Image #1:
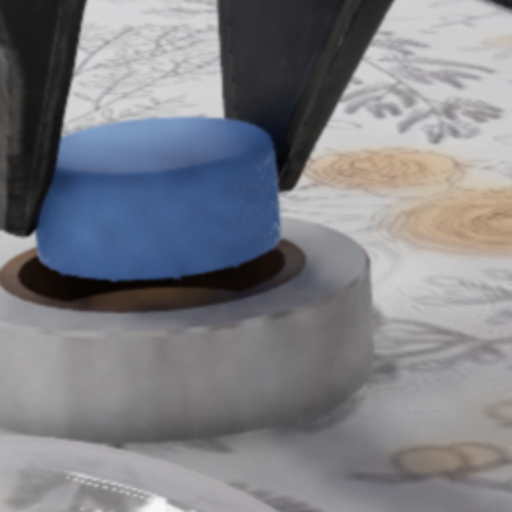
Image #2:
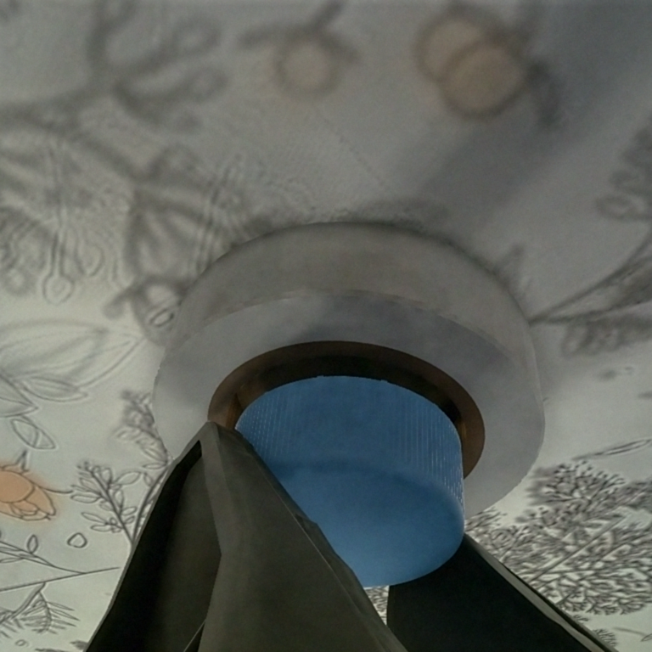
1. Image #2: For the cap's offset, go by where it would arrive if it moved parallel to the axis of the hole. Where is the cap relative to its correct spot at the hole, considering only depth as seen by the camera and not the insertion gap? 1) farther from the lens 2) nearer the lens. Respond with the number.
2
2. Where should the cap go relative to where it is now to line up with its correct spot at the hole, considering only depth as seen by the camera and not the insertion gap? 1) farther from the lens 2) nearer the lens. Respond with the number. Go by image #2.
1
